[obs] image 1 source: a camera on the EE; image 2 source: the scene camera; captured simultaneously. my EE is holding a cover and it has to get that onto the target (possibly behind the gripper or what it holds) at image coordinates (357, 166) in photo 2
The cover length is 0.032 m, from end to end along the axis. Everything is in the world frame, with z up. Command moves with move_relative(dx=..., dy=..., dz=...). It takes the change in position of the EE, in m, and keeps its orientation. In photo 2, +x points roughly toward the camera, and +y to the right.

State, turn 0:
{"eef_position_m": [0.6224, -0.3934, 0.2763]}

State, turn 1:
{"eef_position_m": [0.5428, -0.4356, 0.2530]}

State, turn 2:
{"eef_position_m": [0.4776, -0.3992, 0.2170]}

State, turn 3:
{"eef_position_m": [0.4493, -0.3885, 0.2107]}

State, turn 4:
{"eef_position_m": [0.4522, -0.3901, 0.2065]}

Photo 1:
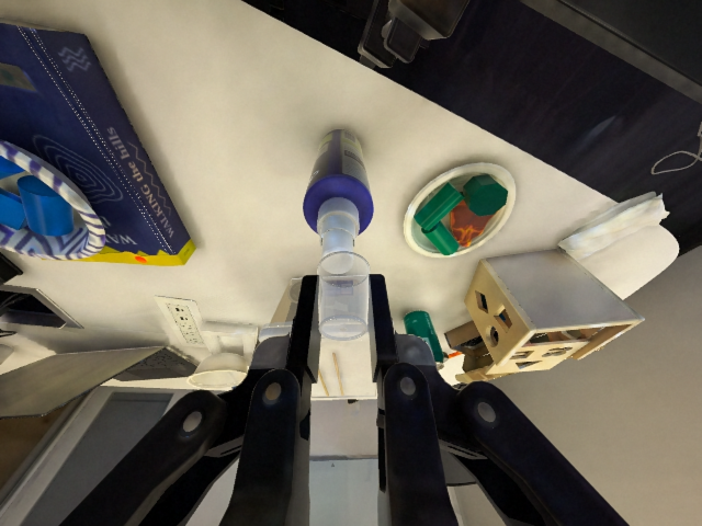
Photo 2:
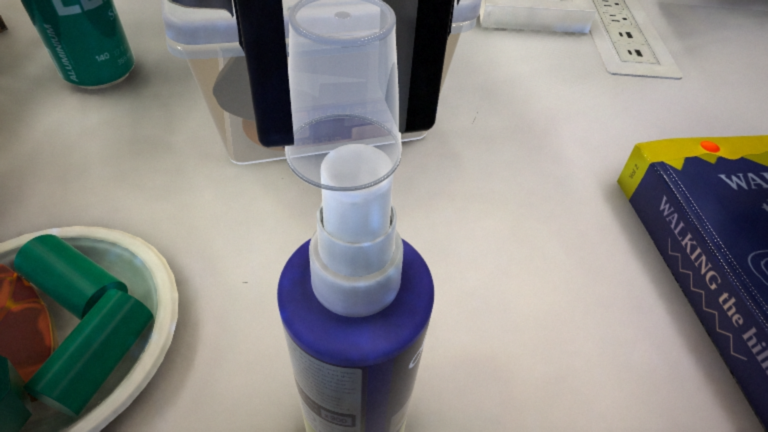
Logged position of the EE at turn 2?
[0.4776, -0.3992, 0.2170]

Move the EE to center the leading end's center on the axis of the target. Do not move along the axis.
move_relative(dx=-0.0034, dy=0.0029, dz=0.0000)

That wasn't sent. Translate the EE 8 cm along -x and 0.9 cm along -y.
move_relative(dx=-0.0800, dy=-0.0090, dz=0.0000)
